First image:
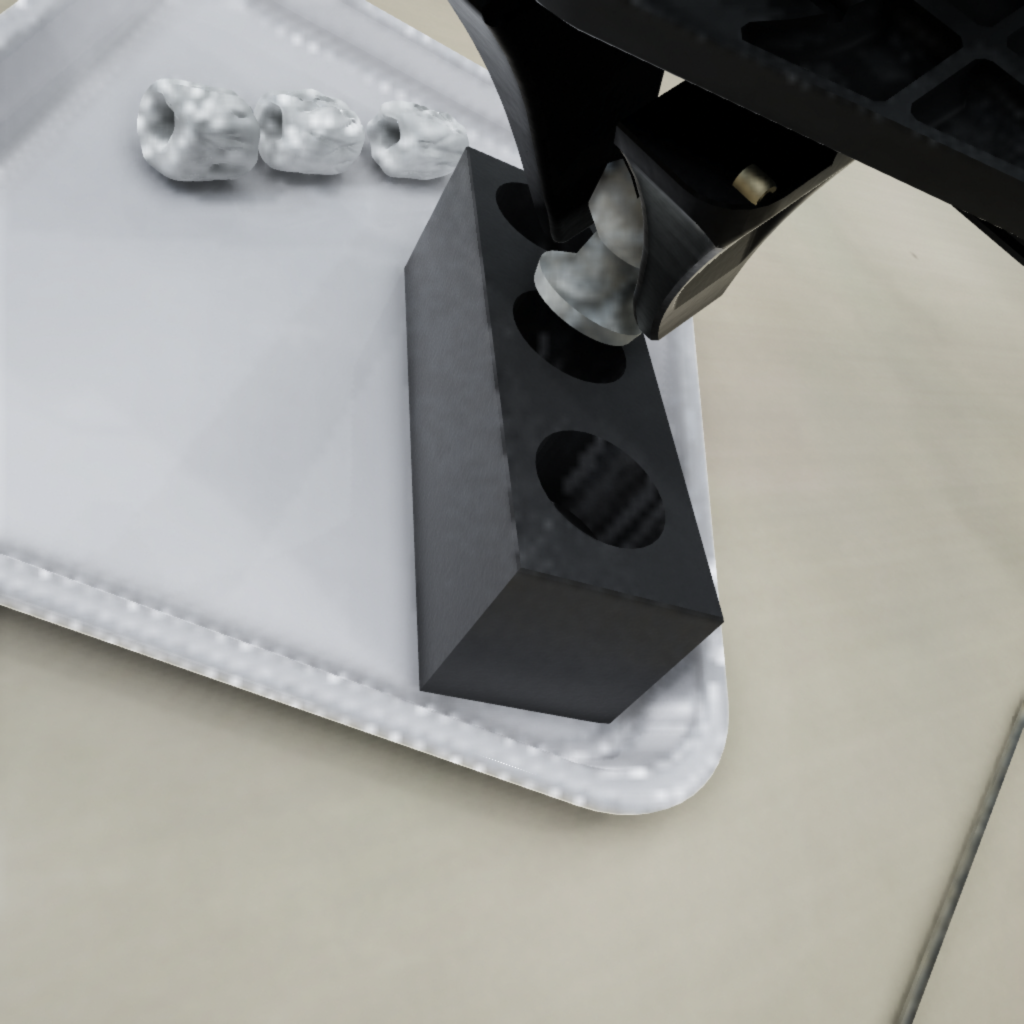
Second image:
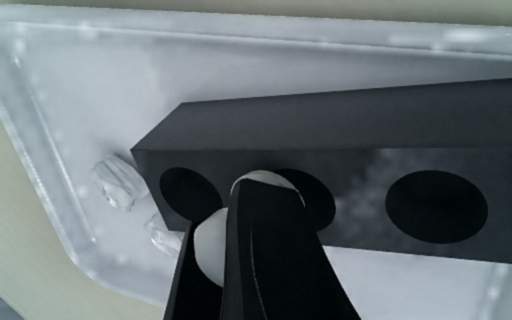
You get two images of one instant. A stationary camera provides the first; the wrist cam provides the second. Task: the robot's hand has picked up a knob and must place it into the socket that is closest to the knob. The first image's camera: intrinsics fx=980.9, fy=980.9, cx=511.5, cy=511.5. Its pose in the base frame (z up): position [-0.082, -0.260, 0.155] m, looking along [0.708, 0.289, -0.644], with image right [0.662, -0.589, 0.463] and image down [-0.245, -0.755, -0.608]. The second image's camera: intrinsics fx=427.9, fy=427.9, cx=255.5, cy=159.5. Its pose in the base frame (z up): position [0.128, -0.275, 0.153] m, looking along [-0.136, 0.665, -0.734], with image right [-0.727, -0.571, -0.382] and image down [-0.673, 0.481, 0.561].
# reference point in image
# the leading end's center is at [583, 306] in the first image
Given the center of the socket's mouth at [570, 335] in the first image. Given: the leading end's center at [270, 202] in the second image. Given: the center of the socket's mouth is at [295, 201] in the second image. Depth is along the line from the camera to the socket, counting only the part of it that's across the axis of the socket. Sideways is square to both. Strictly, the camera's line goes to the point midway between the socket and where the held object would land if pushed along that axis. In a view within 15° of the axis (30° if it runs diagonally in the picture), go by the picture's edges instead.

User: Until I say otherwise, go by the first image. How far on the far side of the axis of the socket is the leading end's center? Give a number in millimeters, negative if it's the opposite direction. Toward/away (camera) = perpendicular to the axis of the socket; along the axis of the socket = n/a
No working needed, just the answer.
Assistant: 7.7
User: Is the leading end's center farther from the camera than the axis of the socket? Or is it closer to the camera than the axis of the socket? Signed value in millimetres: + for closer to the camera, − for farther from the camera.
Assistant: -7.7
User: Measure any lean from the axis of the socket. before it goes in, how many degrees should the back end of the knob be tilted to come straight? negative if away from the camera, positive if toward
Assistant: +6°
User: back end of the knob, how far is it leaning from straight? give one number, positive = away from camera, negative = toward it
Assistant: +6°
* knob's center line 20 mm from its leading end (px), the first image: [635, 233]
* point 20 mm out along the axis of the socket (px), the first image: [619, 265]
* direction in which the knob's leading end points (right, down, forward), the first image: [-0.51, 0.65, 0.56]
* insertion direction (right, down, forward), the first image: [-0.46, 0.61, 0.64]
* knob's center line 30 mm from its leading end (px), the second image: [226, 260]
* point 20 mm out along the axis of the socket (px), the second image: [275, 242]
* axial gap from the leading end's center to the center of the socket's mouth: 3.6 mm
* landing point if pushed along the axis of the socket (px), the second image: [274, 195]
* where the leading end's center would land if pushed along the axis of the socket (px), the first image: [575, 317]
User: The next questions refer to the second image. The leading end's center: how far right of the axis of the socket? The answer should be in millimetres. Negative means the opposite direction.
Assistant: -7.5
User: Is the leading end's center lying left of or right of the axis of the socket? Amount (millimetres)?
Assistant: left, 7.5 mm
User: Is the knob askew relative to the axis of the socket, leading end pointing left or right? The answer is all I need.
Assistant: right
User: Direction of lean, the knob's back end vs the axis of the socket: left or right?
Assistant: left
